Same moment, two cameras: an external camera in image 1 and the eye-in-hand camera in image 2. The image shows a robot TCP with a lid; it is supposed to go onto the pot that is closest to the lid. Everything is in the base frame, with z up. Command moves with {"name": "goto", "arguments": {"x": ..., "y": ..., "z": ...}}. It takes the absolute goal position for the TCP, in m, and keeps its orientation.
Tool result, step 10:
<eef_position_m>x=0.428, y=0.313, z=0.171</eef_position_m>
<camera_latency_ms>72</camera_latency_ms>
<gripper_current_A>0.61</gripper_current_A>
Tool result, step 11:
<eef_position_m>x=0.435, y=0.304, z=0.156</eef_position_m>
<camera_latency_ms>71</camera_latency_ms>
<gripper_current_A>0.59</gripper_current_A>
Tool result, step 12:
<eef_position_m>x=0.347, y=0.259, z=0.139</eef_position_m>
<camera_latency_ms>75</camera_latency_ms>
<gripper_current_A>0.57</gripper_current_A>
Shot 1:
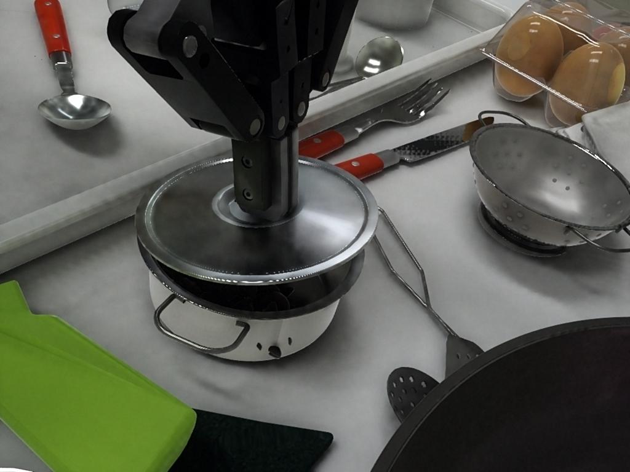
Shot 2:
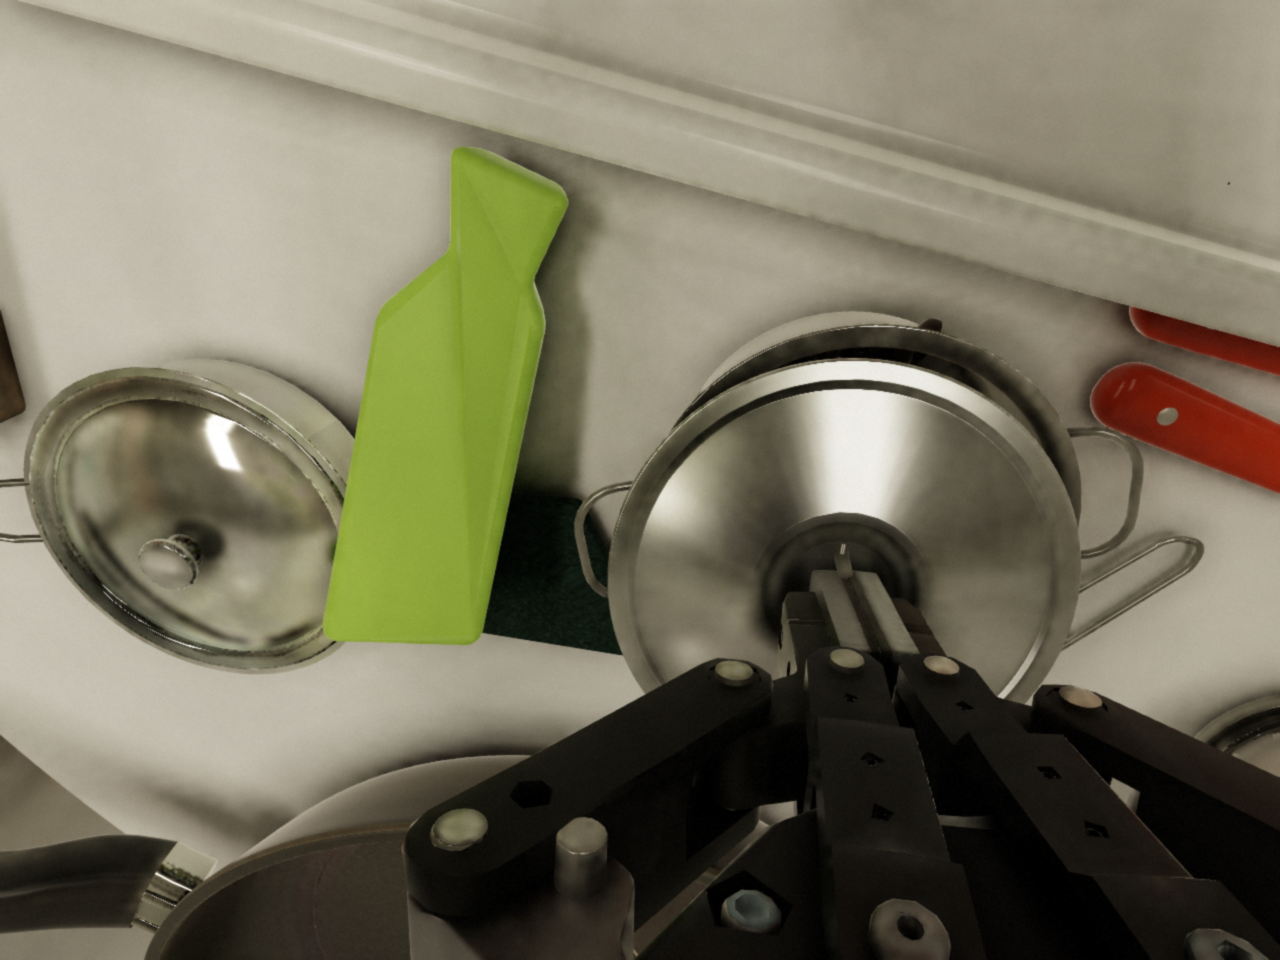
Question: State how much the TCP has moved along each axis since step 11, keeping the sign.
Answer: x=-0.088, y=-0.045, z=-0.017

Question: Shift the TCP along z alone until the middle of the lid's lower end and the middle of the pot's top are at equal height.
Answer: {"name": "goto", "arguments": {"x": 0.347, "y": 0.259, "z": 0.121}}
